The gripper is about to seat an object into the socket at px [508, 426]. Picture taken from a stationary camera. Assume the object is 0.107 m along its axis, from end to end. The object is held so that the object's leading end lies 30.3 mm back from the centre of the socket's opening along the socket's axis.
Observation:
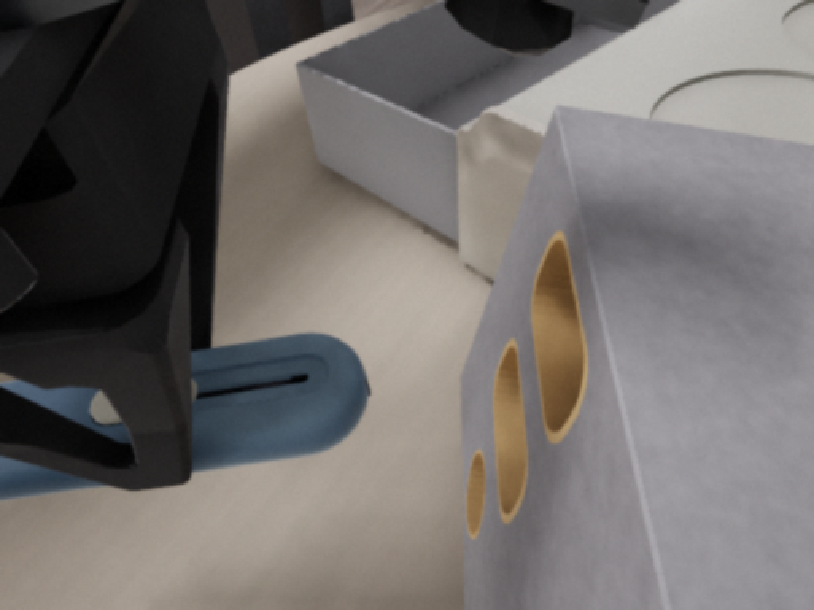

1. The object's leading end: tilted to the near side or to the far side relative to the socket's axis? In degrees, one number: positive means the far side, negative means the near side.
-11

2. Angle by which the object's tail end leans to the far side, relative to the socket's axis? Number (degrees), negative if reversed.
11

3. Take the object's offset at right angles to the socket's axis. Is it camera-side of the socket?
No.

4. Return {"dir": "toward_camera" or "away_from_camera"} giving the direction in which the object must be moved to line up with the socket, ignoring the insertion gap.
{"dir": "toward_camera"}

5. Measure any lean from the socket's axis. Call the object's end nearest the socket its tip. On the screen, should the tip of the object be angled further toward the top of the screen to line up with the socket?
No

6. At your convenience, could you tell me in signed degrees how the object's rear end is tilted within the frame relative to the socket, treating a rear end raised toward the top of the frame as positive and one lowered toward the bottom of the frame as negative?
-15°
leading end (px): (367, 382)
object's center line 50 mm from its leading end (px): (162, 414)
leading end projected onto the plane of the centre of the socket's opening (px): (494, 397)
